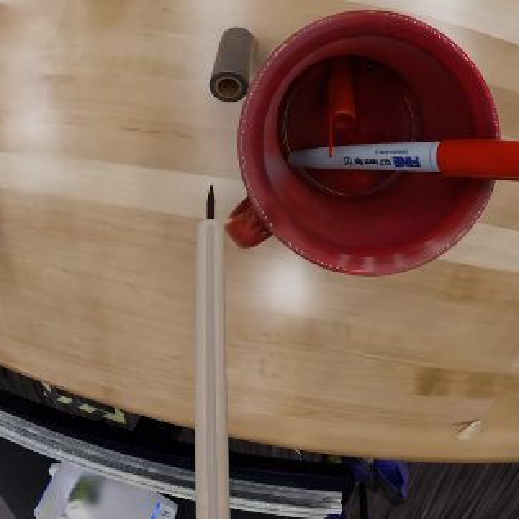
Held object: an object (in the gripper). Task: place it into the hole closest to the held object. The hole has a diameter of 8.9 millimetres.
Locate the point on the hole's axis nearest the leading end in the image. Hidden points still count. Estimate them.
[211, 181]

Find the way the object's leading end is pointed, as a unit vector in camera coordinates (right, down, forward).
[-0.03, -0.86, 0.51]

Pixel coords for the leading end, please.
[211, 185]

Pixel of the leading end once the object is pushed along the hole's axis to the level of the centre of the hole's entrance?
[228, 91]

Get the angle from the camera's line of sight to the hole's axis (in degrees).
37.6°

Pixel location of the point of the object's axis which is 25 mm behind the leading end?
[210, 253]

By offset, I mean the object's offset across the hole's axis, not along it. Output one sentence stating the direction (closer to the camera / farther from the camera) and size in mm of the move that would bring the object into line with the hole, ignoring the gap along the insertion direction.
Move it 2.0 mm closer to the camera.

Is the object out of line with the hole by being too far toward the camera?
No

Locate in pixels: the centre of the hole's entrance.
[228, 87]

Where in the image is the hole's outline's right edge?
[239, 89]

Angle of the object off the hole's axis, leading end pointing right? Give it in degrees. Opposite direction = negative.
-7.1

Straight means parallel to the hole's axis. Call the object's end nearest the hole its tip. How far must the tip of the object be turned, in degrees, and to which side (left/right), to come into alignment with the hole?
7.1 degrees, right

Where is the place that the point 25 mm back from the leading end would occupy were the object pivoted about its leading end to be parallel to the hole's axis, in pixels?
[199, 251]

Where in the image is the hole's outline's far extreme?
[226, 95]

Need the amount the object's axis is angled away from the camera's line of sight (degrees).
52.2°
